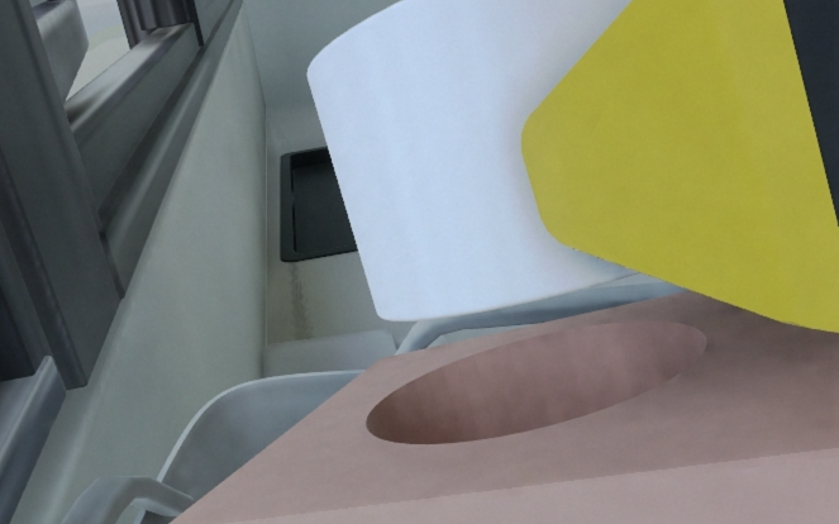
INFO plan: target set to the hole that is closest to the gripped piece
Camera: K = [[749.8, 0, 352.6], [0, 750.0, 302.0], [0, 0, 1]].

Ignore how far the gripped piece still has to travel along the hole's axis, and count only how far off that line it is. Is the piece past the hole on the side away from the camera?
No

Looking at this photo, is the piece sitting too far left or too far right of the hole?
It's sitting too far right.
